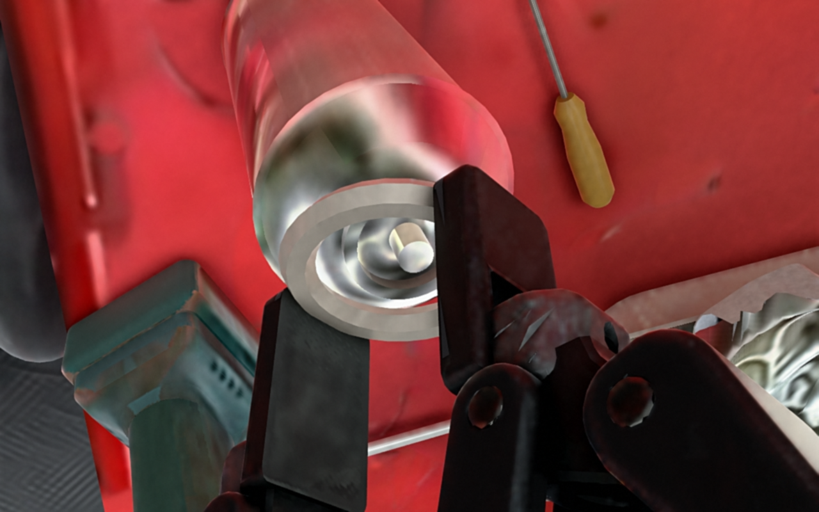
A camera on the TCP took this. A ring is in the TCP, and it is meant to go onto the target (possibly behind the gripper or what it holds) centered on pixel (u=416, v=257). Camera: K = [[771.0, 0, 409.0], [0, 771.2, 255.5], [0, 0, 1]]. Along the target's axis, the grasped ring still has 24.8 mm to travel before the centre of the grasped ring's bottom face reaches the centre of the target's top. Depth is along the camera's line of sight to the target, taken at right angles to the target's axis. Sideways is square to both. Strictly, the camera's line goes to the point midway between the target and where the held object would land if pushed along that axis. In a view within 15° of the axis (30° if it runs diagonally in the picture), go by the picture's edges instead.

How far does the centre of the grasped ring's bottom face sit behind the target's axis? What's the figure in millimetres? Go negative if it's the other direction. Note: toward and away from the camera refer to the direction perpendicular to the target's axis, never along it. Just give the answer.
-19.7

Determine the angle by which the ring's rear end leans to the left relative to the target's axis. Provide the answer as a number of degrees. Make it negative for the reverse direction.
20

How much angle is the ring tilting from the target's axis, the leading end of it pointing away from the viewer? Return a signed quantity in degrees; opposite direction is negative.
-12

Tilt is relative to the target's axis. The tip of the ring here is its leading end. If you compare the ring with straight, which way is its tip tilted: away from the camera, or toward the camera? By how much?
Toward the camera, 12 degrees

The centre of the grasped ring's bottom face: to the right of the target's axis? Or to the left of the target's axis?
Left
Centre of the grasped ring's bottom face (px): (397, 255)
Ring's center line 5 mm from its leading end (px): (396, 277)
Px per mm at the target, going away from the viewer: 3.7
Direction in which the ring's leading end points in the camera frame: [0.00, -0.76, 0.64]
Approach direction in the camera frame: [-0.26, -0.51, 0.82]
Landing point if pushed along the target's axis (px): (367, 193)
